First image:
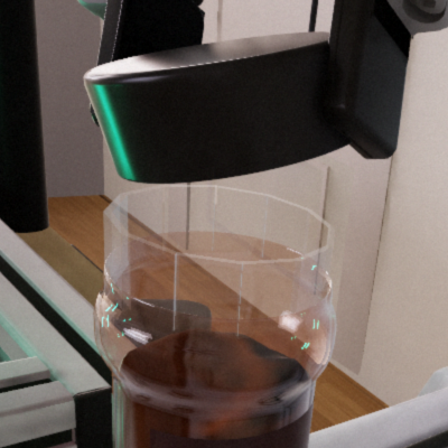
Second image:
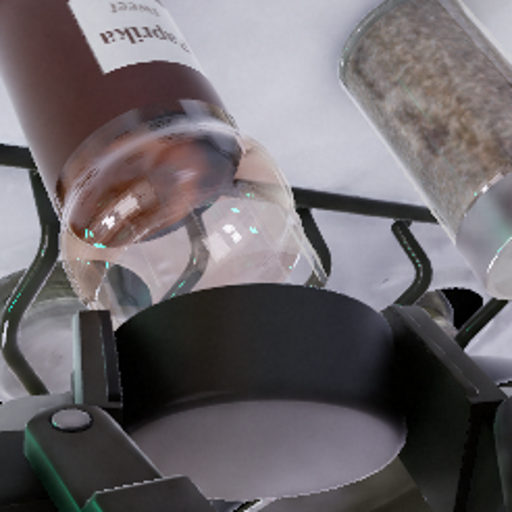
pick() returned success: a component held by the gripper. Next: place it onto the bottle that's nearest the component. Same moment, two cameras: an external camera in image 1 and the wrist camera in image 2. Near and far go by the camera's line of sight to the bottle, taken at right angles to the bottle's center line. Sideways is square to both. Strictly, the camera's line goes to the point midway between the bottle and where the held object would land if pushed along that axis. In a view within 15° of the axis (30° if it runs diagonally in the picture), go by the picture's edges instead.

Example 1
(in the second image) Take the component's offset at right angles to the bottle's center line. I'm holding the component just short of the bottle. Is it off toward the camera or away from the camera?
It's off toward the camera.
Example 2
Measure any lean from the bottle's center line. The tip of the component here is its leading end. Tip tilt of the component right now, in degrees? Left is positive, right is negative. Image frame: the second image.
-20°
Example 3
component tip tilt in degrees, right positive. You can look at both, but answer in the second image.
20
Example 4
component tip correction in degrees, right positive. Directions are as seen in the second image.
-20
